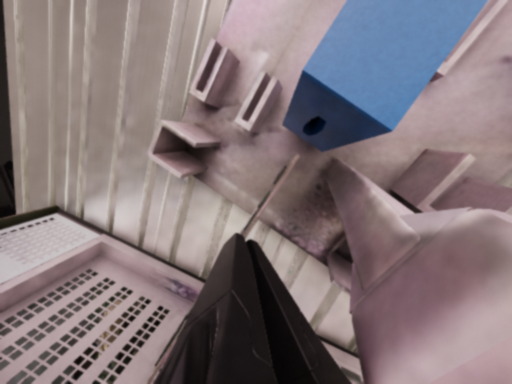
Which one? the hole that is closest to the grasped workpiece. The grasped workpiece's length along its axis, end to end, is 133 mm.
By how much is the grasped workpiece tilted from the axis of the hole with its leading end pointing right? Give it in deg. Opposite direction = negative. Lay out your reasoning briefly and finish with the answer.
Leading end at [292, 158]
50 mm back along its center line: [239, 239]
If it were straight, that would be at [239, 237]
The difference has a component of 1.2 px right
At about 1.9 px/mm, that's 1.2 / 1.9 = 0.6 mm
Its tail end leans asin(0.6 / 50) = 1° that way, so its leading end points left
Answer: -1

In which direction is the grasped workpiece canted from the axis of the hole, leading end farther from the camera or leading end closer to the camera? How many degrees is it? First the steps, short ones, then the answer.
Leading end at [292, 158]
50 mm back along its center line: [239, 239]
If it were straight, that would be at [239, 237]
The difference has a component of 1.8 px closer to the camera
At about 0.67 px/mm, that's 1.8 / 0.67 = 2.7 mm
Its tail end leans asin(2.7 / 50) = 3° that way, so its leading end points farther from the camera
Answer: Farther, 3°
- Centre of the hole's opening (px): [312, 127]
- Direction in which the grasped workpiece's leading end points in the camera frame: [0.54, -0.84, -0.07]
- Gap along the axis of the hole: 17.5 mm
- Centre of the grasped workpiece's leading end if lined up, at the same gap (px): [292, 157]
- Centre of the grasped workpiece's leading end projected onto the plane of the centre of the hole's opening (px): [313, 128]
